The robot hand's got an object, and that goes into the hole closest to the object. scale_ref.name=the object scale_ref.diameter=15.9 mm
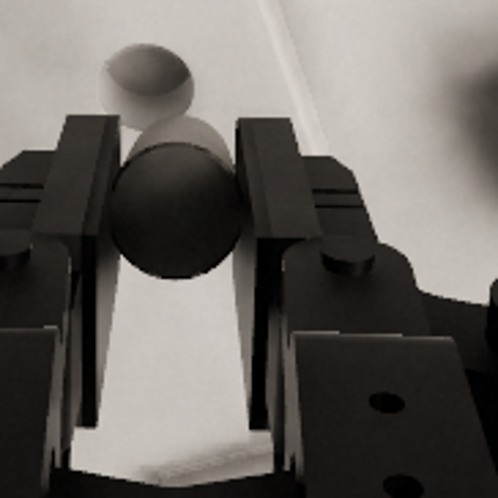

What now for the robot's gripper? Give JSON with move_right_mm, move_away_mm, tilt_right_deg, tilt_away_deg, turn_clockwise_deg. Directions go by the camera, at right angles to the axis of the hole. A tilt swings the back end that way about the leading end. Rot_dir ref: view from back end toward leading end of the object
{"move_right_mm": -6.9, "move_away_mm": 0.2, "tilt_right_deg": 1, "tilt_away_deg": 24, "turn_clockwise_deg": 0}
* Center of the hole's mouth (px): (144, 88)
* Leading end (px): (180, 166)
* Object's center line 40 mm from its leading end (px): (176, 201)
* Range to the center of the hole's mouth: 21.5 cm
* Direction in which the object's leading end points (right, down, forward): [0.00, 0.01, 1.00]
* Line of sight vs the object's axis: 6.0°
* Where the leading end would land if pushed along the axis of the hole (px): (184, 91)
